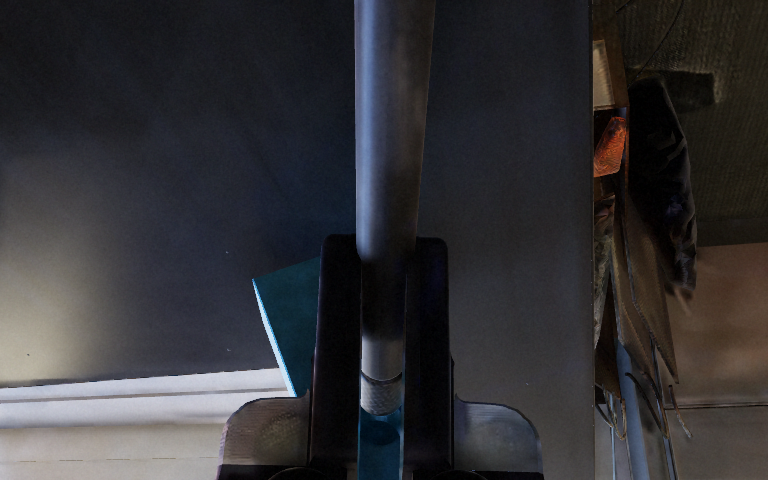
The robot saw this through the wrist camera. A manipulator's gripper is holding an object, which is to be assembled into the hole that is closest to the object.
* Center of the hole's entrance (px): [378, 422]
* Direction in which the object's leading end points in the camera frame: [-0.02, 0.62, 0.79]
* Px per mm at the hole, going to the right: 4.8
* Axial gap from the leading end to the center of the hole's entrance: 5.9 mm
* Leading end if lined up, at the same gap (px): [379, 412]
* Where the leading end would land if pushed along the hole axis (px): [379, 407]
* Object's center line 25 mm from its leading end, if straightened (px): [382, 350]
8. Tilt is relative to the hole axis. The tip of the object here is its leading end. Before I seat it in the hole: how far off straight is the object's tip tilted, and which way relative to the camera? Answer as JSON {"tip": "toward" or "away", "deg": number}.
{"tip": "toward", "deg": 8}
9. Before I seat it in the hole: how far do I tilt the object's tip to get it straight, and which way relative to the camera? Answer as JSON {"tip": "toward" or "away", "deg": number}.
{"tip": "away", "deg": 8}
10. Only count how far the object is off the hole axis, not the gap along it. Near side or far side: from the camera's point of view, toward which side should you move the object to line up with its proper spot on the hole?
Near side
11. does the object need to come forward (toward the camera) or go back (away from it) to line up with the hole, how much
forward, 3.1 mm
